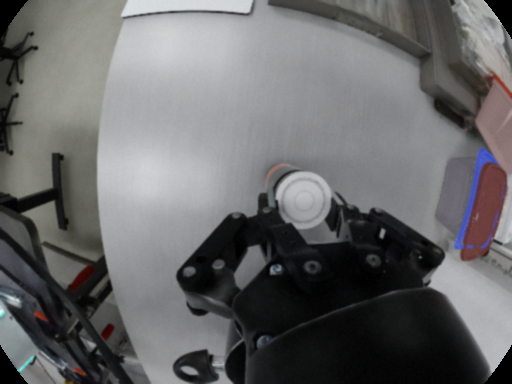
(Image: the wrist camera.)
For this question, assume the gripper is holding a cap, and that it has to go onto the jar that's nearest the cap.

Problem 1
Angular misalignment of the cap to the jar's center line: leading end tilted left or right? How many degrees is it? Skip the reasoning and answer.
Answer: 3.8° right
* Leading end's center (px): [300, 198]
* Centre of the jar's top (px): [297, 195]
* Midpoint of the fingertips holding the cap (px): [296, 195]
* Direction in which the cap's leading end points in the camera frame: [0.02, -0.14, 0.99]
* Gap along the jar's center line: 9.9 mm
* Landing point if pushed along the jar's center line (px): [297, 195]
